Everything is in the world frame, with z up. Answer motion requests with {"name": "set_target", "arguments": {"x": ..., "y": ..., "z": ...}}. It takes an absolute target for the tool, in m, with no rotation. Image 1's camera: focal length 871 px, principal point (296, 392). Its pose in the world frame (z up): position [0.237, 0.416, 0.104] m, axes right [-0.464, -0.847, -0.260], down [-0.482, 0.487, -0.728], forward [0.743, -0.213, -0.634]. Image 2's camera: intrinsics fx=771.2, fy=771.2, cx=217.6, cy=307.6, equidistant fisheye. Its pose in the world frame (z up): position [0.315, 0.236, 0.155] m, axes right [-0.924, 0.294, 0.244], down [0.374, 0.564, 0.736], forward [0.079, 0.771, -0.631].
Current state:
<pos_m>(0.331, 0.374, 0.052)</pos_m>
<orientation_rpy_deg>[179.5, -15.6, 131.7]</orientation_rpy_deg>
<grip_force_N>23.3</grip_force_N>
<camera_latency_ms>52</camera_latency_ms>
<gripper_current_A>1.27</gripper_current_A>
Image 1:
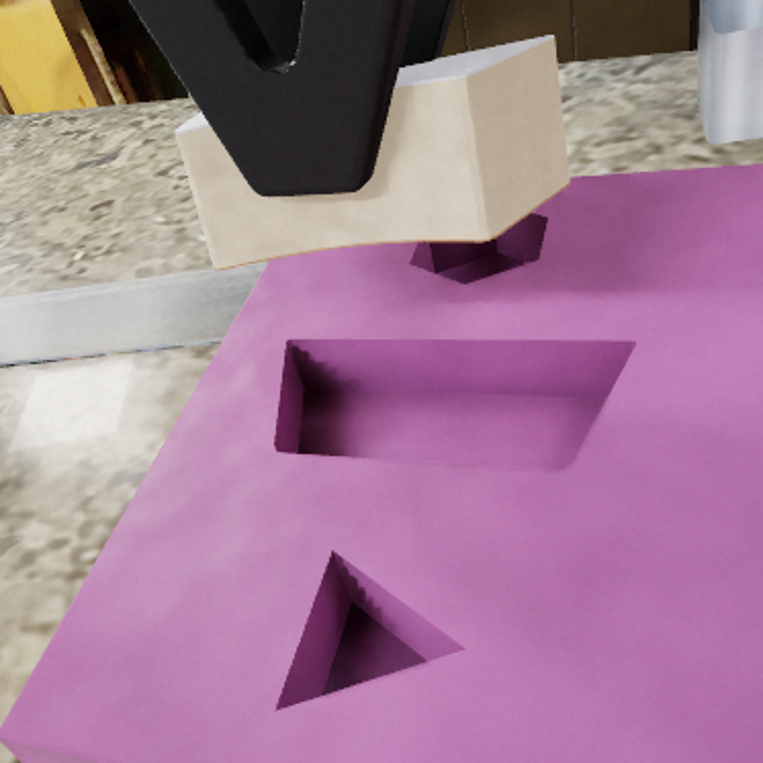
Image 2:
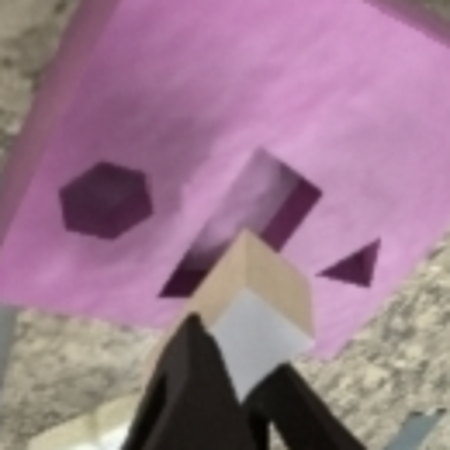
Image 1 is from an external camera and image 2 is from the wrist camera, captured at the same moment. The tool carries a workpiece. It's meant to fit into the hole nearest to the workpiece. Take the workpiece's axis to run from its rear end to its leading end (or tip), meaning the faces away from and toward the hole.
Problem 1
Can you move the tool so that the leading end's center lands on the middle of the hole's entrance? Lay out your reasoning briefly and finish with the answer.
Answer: Now at (0.331, 0.374, 0.052)
Move by (-0.010, 0.001, -0.022)
x: 0.331 - 0.010 = 0.321
y: 0.374 + 0.001 = 0.375
z: 0.052 - 0.022 = 0.030
So: {"name": "set_target", "arguments": {"x": 0.321, "y": 0.375, "z": 0.030}}

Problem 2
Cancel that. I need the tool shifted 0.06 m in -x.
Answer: {"name": "set_target", "arguments": {"x": 0.271, "y": 0.374, "z": 0.052}}
